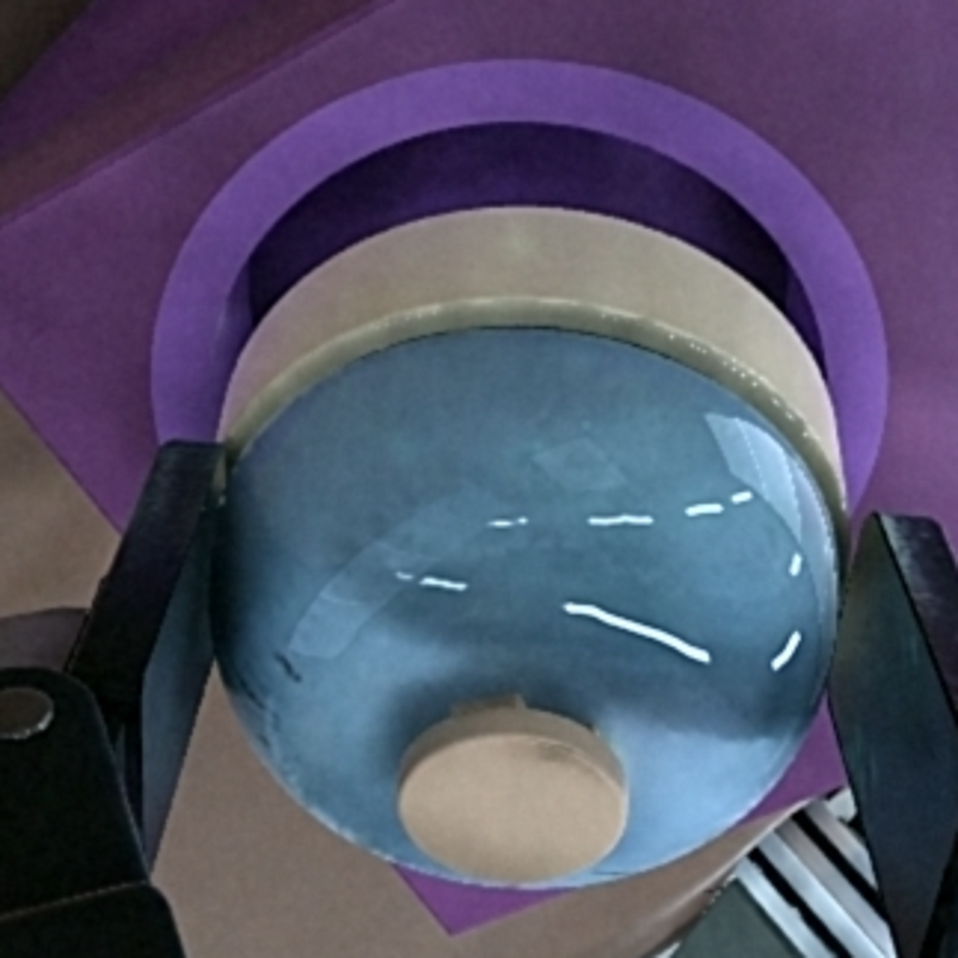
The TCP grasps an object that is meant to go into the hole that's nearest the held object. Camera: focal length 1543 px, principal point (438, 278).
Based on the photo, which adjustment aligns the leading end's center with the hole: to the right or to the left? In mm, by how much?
Left, 1 mm
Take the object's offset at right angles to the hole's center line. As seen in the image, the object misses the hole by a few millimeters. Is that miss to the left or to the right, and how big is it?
To the right, 1 mm
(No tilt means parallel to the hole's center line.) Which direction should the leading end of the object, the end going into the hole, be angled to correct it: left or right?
left
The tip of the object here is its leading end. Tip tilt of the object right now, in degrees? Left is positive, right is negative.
-2°
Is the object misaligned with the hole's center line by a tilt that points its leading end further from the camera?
No
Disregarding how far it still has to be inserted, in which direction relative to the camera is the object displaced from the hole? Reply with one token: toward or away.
away
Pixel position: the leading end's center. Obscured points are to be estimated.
(524, 468)
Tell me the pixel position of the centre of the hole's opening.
(515, 410)
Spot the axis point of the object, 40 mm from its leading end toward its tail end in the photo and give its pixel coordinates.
(513, 765)
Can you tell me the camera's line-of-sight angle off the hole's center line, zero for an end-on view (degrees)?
31°
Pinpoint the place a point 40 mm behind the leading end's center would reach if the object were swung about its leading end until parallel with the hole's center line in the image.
(526, 727)
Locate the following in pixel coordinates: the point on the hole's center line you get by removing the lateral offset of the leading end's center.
(515, 433)
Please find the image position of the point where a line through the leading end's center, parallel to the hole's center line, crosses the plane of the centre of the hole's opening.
(524, 443)
